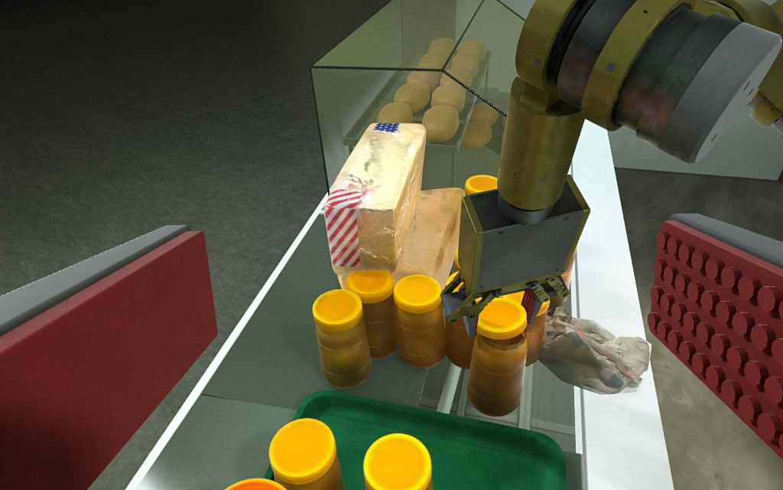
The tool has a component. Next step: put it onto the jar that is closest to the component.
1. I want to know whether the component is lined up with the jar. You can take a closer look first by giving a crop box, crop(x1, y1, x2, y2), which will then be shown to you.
crop(450, 270, 550, 370)
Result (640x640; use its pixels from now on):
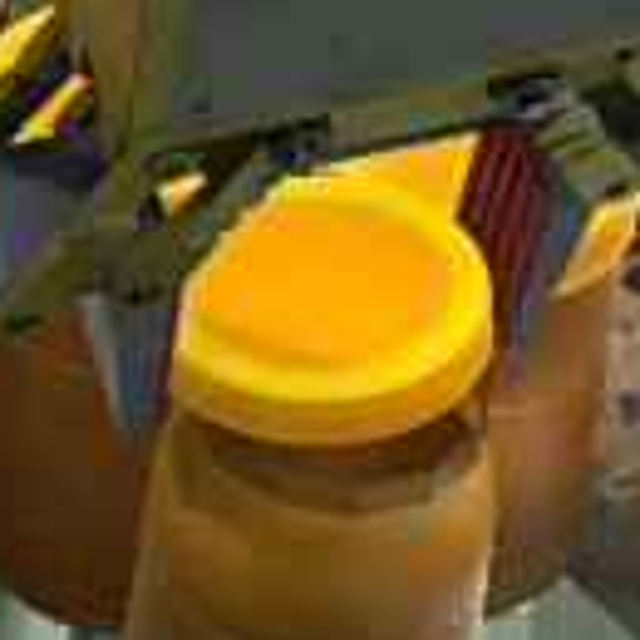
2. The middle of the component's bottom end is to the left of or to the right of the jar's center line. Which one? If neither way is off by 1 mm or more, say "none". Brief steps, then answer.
Bottom at (315, 327), jar at (337, 374)
Gap along the axis ≈ 7.6 mm
Pushed straight on, it lands at (311, 358)
Its miss has a component of 27.9 px to the left
Scale that way ≈ 5.94 px/mm
Offset = 27.9 / 5.94 = 4.7 mm
Answer: Left
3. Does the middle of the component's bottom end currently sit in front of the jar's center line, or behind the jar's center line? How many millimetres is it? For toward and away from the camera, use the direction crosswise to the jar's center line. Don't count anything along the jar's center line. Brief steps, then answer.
Bottom at (315, 327), jar at (337, 374)
Gap along the axis ≈ 7.6 mm
Pushed straight on, it lands at (311, 358)
Its miss has a component of 11.9 px away from the viewer
Scale that way ≈ 4.15 px/mm
Offset = 11.9 / 4.15 = 2.9 mm
Answer: 2.9 mm behind
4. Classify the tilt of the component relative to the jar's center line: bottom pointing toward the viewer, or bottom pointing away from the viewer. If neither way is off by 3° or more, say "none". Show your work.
If it were straight, the component would be seen about 45° from end-on
It's seen about 50° from end-on
Its rear end leans 50 - 45 = 5° away from the viewer, so its bottom points toward the viewer
Answer: Toward
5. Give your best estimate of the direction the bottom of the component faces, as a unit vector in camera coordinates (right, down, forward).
[0.15, 0.85, 0.51]
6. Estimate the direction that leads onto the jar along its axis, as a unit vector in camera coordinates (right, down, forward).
[0.04, 0.80, 0.60]
